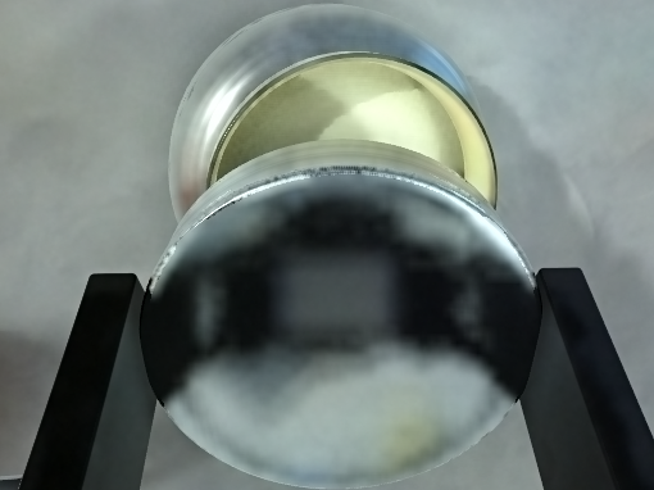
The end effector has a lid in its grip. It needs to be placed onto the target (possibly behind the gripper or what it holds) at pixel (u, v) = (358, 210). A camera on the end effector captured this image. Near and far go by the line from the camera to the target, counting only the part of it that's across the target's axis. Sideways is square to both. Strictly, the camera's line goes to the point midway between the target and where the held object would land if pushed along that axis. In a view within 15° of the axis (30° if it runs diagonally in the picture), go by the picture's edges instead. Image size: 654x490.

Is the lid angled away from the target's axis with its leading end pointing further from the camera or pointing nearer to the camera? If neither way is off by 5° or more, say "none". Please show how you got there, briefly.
Leading end at [341, 309]
10 mm back along its center line: [343, 346]
If it were straight, that would be at [352, 339]
The difference has a component of 2.0 px further from the camera
At about 5.21 px/mm, that's 2.0 / 5.21 = 0.4 mm
Its back end leans asin(0.4 / 10) = 2° that way, so its leading end points nearer to the camera
Answer: none

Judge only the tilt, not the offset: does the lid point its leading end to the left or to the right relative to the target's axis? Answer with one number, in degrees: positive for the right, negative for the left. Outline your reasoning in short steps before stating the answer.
Leading end at [341, 309]
10 mm back along its center line: [343, 346]
If it were straight, that would be at [352, 339]
The difference has a component of 10.9 px to the left
At about 6.18 px/mm, that's 10.9 / 6.18 = 1.8 mm
Its back end leans asin(1.8 / 10) = 10° that way, so its leading end points to the right
Answer: 10

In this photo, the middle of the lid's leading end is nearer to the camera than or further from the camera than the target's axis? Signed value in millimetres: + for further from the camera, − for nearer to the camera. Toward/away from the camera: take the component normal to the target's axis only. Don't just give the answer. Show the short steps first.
Leading end at [341, 309], target at [358, 210]
Gap along the axis ≈ 12.6 mm
Pushed straight on, it lands at [330, 279]
Its miss has a component of 48.4 px further from the camera
Scale that way ≈ 4.54 px/mm
Offset = 48.4 / 4.54 = 10.7 mm
Answer: 10.7

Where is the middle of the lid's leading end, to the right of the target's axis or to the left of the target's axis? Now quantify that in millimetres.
left, 11.4 mm

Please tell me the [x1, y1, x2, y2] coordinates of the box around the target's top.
[203, 52, 496, 340]

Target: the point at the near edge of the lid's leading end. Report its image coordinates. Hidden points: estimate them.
[255, 156]

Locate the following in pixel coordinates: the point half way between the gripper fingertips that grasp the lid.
[341, 276]

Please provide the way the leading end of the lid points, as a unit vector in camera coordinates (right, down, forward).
[-0.04, -0.43, 0.90]

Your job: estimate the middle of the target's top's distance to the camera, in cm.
9.7 cm

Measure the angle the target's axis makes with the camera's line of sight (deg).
22°
